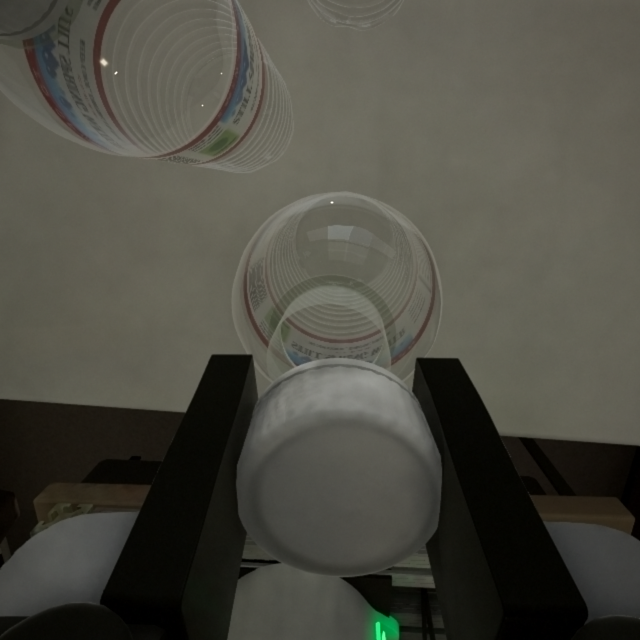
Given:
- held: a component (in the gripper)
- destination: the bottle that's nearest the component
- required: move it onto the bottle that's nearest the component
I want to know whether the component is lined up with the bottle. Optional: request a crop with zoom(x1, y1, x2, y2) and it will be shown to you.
zoom(170, 240, 500, 570)
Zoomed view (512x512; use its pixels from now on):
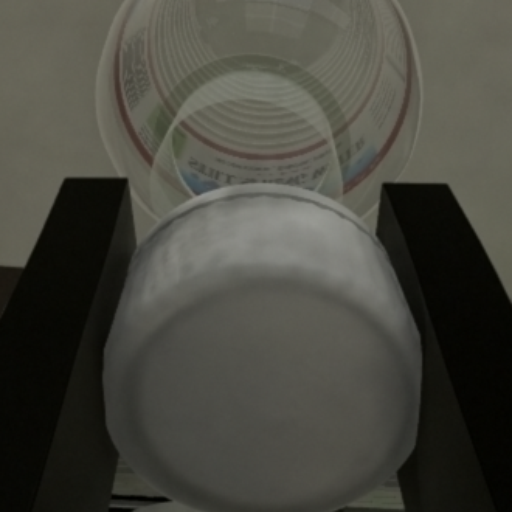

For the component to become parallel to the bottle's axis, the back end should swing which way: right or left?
left

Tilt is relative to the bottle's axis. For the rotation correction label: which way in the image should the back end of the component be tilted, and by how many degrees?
Left, 3°

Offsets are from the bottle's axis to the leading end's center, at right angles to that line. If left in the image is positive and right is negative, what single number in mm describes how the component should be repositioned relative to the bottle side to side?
+2.7 mm

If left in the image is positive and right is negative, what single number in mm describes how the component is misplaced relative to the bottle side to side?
-2.7 mm

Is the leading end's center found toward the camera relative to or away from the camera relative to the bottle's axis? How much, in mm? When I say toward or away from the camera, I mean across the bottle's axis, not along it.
5.7 mm away

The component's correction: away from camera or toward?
Toward the camera.
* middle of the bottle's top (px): (250, 153)
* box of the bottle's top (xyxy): [150, 54, 351, 242]
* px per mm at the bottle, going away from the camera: 6.3
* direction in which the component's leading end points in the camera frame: [0.02, -0.31, 0.95]
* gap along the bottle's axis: 29.0 mm
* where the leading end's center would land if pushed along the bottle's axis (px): (265, 190)
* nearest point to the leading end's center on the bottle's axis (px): (237, 253)
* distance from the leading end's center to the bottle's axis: 6.3 mm
